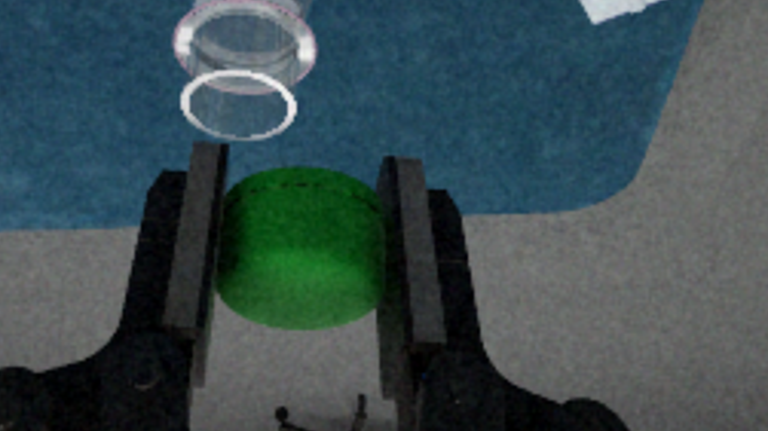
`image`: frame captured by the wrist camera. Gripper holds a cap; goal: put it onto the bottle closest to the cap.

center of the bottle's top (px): (238,107)
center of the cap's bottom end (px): (302,211)
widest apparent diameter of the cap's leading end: 161 px
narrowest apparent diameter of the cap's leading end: 86 px
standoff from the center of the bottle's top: 26 mm
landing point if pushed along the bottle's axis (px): (306,103)

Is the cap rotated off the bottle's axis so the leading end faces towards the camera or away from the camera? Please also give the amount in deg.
away, 1°

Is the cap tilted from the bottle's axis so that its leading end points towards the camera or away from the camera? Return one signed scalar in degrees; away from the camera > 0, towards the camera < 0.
1

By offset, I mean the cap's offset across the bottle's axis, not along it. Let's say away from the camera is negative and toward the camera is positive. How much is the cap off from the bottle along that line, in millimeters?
+3 mm

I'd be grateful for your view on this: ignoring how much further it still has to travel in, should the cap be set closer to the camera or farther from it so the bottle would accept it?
farther
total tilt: 1°
